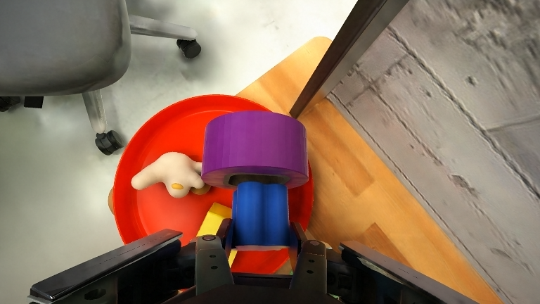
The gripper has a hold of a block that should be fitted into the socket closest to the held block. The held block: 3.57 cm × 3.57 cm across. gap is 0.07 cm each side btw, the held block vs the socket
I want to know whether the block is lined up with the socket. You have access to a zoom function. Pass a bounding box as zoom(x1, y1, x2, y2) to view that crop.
zoom(180, 150, 320, 290)
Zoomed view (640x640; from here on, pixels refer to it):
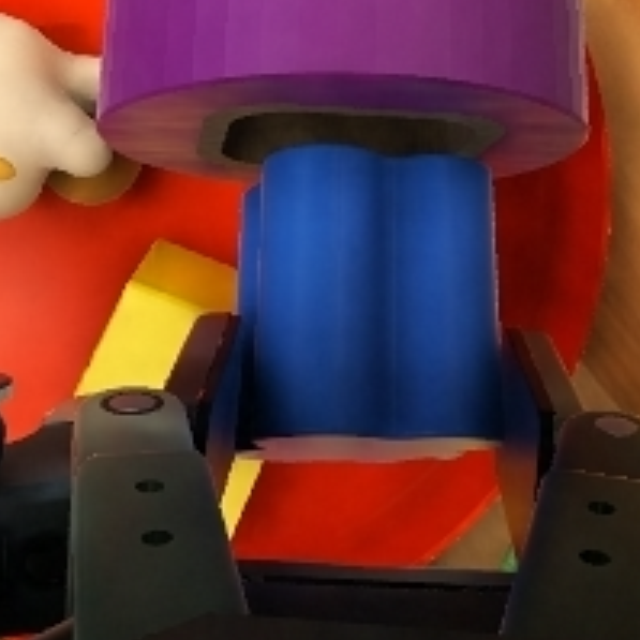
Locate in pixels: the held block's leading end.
(363, 184)
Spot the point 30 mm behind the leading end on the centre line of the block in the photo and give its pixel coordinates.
(363, 379)
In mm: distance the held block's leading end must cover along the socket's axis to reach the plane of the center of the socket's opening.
5 mm
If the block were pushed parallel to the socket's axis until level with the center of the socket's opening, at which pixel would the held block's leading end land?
(364, 153)
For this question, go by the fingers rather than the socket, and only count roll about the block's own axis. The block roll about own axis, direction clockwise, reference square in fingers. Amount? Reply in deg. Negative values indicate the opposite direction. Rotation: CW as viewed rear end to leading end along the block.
15
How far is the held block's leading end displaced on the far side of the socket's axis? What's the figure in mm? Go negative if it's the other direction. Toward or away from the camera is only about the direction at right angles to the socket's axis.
6
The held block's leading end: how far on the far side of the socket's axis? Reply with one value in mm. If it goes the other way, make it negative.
6
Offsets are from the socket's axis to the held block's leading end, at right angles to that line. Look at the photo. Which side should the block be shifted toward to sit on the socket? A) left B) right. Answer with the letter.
A
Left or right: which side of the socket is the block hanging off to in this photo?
right
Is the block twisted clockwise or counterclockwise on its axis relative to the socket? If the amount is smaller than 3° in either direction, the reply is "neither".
Clockwise
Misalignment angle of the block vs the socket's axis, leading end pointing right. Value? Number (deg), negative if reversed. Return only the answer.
-1
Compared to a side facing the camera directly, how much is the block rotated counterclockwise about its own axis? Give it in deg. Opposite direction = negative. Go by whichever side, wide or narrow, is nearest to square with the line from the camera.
-16
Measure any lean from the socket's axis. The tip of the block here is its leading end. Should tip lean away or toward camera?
toward
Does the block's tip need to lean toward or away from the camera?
It needs to lean toward the camera.
